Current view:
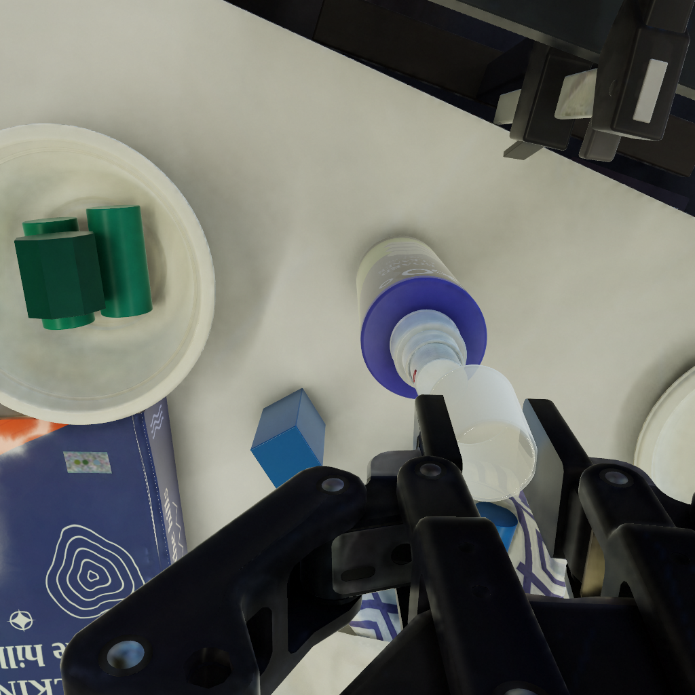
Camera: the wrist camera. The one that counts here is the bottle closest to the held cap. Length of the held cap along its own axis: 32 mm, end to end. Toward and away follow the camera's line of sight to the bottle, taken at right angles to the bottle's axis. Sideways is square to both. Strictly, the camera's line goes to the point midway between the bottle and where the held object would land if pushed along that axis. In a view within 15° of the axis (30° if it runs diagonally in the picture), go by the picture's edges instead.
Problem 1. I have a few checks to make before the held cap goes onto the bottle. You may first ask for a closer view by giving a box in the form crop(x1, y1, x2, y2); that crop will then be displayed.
crop(400, 260, 610, 470)
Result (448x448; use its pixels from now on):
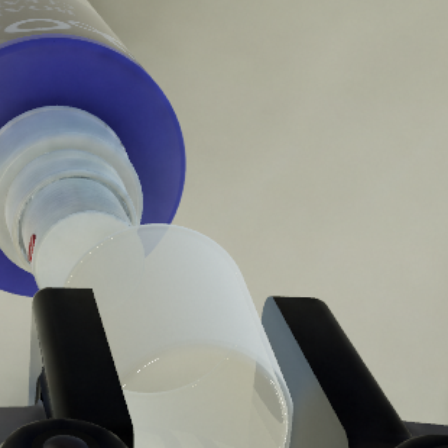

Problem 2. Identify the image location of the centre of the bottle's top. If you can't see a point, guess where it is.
(89, 265)

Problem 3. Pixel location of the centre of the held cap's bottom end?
(152, 312)

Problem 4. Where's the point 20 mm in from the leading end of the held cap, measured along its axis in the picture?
(178, 384)

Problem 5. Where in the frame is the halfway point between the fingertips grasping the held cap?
(169, 362)

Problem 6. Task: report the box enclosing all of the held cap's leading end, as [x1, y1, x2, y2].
[57, 223, 248, 396]

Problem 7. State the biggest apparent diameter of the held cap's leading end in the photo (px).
192

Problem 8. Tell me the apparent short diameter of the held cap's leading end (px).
172

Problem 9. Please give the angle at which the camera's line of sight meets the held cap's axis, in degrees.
26

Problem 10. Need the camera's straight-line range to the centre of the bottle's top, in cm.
22.1 cm

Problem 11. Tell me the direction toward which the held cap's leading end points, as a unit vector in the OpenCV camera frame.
[0.02, -0.33, 0.94]

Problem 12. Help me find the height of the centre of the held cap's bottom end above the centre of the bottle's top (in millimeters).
34.8

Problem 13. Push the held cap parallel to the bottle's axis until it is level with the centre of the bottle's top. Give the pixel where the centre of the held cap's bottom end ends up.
(112, 227)

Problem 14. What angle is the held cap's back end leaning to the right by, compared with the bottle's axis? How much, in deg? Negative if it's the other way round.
-2

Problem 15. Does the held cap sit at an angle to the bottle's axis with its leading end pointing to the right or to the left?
Right

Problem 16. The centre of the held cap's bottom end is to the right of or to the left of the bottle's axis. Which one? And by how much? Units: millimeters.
5.5 mm right

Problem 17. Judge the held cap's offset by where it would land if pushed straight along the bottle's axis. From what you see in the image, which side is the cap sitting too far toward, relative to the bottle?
The right

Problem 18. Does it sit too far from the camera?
No.

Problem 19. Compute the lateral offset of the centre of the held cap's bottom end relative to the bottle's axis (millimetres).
7.0

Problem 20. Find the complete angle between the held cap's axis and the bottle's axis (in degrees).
3
